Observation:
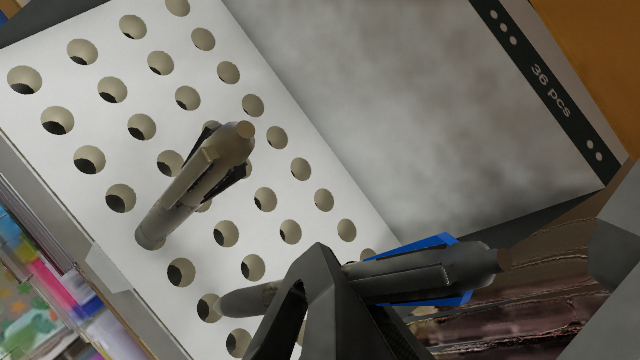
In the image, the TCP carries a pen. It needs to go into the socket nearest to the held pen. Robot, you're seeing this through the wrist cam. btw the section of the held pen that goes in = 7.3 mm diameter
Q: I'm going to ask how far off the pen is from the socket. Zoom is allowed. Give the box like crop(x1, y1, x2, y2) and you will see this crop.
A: crop(170, 260, 270, 360)
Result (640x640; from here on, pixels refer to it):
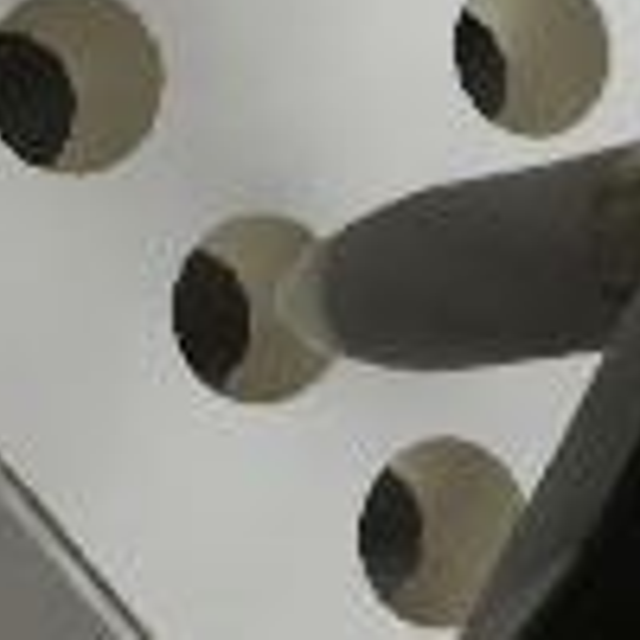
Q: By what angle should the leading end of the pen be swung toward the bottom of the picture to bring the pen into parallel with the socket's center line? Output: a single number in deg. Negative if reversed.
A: 1
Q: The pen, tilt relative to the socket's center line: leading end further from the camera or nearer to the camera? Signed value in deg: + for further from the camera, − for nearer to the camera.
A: -1
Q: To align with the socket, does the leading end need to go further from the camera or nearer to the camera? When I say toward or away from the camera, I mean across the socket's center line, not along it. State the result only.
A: Nearer
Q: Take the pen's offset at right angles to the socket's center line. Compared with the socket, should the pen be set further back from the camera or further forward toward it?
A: Further forward
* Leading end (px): (293, 303)
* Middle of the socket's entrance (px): (262, 308)
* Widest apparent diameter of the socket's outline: 194 px
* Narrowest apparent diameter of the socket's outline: 177 px
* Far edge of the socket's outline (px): (349, 291)
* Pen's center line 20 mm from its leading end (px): (430, 280)
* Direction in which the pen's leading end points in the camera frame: [-0.56, 0.25, 0.79]
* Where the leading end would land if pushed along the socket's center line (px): (292, 303)
